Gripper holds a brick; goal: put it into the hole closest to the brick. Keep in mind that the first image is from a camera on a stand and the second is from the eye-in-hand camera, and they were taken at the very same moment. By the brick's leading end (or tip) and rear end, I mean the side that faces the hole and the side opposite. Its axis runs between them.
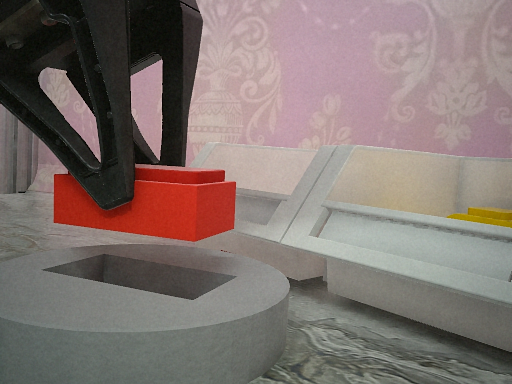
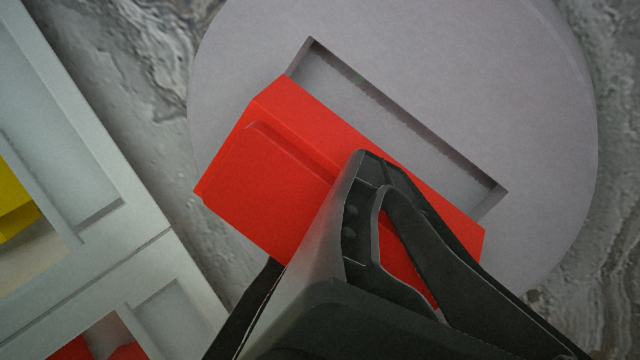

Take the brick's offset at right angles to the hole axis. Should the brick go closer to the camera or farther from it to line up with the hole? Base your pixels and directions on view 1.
Closer
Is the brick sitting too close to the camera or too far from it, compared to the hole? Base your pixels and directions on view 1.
Too far
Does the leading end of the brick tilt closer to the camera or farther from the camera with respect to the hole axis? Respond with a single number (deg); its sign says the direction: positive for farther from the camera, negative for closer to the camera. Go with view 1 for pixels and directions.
0.5
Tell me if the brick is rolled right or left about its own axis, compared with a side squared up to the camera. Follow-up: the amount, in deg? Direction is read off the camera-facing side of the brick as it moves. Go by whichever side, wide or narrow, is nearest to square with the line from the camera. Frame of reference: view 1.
Left, 35.7°
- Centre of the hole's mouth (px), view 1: (141, 273)
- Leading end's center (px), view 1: (145, 225)
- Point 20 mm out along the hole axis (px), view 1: (143, 223)
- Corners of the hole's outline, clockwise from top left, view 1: (40, 269), (104, 253), (238, 276), (192, 300)
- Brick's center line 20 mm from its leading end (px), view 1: (146, 176)
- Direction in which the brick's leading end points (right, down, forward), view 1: [-0.05, 0.99, 0.09]
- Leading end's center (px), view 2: (349, 193)
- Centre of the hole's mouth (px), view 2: (371, 158)
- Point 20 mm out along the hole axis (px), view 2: (351, 191)
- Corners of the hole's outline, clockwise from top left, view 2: (309, 34), (509, 191), (427, 269), (247, 129)
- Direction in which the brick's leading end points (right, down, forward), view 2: [0.31, -0.44, 0.84]
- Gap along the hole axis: 19.0 mm
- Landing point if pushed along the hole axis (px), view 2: (369, 162)
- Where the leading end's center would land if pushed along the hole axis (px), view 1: (143, 272)
